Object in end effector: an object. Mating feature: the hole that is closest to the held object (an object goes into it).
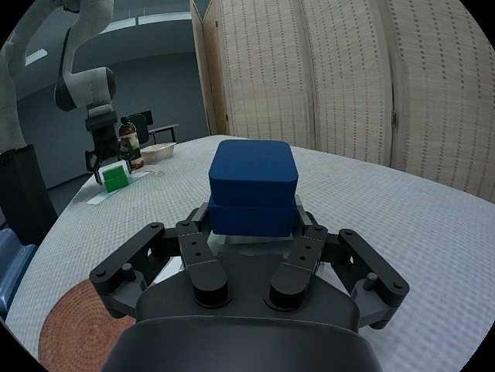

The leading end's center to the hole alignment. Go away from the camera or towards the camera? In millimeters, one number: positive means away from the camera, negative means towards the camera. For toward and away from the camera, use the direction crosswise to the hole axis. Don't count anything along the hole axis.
1

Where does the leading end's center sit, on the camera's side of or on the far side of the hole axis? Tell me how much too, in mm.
1 mm to the camera's side

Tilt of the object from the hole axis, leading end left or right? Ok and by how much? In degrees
7° left

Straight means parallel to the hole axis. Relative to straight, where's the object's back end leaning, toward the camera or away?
It's leaning toward the camera.

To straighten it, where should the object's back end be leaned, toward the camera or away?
It should be leaned away from the camera.
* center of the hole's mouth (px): (257, 219)
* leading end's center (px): (252, 208)
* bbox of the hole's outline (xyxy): [216, 199, 299, 244]
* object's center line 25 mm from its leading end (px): (253, 187)
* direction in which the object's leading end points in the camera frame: [-0.01, 0.78, 0.62]
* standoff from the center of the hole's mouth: 14 mm
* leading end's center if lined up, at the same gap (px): (256, 207)
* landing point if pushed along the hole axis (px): (253, 220)
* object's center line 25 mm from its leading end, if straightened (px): (249, 183)
